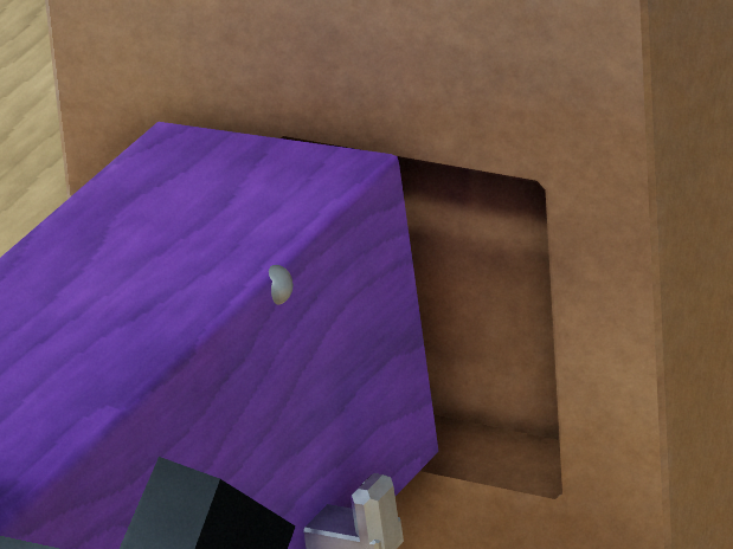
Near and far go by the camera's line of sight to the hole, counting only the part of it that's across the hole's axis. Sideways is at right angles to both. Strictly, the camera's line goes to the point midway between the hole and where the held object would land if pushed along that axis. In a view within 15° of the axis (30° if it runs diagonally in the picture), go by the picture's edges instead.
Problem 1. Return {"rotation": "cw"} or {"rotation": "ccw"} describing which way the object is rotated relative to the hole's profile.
{"rotation": "ccw"}

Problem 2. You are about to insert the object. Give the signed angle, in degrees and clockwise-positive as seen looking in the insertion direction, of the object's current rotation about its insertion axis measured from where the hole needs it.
-3°

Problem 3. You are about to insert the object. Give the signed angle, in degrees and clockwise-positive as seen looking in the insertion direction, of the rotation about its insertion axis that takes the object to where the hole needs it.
+3°

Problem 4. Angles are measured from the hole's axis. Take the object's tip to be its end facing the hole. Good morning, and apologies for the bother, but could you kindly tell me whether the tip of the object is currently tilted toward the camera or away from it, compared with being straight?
Toward

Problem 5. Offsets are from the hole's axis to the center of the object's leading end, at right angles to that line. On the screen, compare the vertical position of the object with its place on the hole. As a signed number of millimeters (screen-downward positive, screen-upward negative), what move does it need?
+11 mm

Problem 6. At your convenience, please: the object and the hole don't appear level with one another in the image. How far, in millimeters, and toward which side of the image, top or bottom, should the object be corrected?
Toward the bottom, 11 mm

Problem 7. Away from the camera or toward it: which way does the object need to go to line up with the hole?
toward

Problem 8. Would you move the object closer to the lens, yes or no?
Yes

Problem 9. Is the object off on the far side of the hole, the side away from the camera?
Yes
